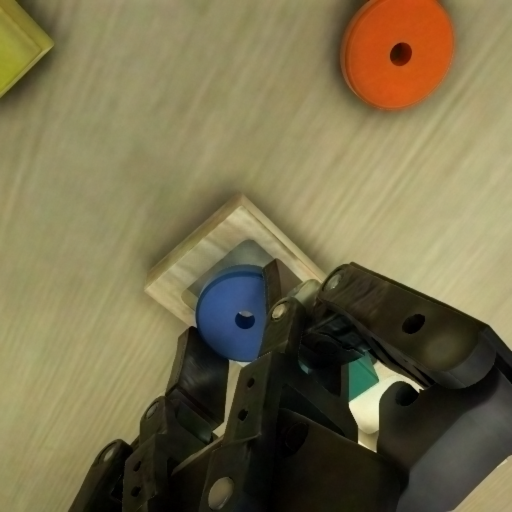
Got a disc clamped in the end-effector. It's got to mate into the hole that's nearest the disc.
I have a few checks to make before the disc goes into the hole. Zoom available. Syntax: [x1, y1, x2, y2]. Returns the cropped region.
[130, 140, 400, 410]
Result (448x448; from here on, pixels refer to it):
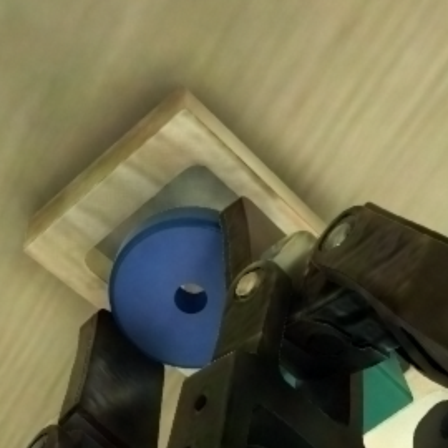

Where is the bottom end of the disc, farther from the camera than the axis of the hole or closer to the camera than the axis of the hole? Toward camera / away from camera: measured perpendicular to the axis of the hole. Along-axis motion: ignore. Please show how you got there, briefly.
Leading end at (193, 278), hole at (192, 258)
Gap along the axis ≈ 10.6 mm
Pushed straight in, it lands at (190, 253)
Its miss has a component of 5.3 px closer to the camera
Scale that way ≈ 3.36 px/mm
Offset = 5.3 / 3.36 = 1.6 mm
Answer: closer

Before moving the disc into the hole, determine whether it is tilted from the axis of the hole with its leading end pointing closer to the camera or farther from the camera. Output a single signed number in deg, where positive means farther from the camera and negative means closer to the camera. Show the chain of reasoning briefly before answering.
If it were straight, the disc would be seen about 36° from end-on
It's seen about 26° from end-on
Its tail end leans 36 - 26 = 10° closer to the camera, so its leading end points farther from the camera
Answer: 10

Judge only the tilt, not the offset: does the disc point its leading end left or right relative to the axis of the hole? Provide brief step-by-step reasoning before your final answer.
Leading end at (193, 278)
10 mm back along its center line: (190, 298)
If it were straight, that would be at (197, 304)
The difference has a component of 5.7 px left
At about 4.45 px/mm, that's 5.7 / 4.45 = 1.3 mm
Its tail end leans asin(1.3 / 10) = 7° that way, so its leading end points right
Answer: right

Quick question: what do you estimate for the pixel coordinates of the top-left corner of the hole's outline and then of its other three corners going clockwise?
(77, 260), (197, 158), (303, 257), (186, 347)

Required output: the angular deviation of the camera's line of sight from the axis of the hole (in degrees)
34 deg

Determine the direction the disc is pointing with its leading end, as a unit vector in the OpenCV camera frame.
[0.06, -0.34, 0.94]
